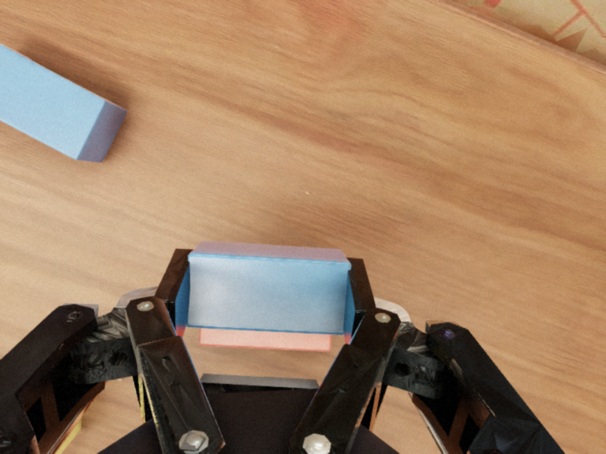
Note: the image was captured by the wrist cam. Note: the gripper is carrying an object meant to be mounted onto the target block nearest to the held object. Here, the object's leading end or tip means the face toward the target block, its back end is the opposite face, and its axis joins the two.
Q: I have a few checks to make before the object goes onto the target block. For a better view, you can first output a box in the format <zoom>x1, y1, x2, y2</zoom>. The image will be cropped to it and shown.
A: <zoom>140, 140, 380, 380</zoom>
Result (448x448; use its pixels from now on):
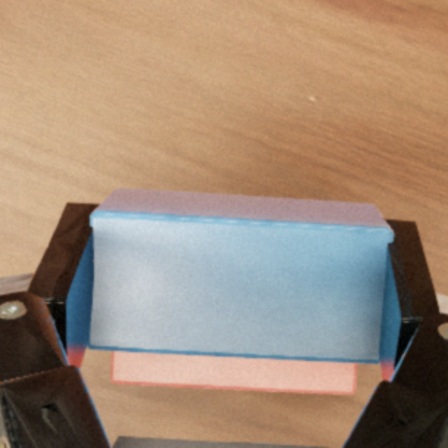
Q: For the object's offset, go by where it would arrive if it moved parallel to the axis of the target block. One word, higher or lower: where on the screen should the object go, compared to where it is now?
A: lower
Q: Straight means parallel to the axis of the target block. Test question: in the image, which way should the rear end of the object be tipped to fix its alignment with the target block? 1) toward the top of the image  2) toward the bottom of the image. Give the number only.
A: 1
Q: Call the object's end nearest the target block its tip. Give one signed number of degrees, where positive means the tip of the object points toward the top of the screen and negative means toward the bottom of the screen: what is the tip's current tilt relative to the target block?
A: 2
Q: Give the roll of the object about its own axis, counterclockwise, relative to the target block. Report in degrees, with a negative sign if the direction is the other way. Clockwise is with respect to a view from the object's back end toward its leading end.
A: -1
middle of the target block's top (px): x=235, y=332
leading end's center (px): x=242, y=255
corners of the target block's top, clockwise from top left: x=112, y=266, x=362, y=277, x=356, y=396, x=108, y=386
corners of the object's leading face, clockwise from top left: x=112, y=186, x=377, y=202, x=368, y=322, x=107, y=309
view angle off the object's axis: 13°
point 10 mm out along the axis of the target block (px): x=233, y=344
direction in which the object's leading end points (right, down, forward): [-0.05, -0.12, 0.99]
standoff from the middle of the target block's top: 10 mm
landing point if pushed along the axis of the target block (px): x=244, y=247
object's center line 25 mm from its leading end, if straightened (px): x=237, y=280
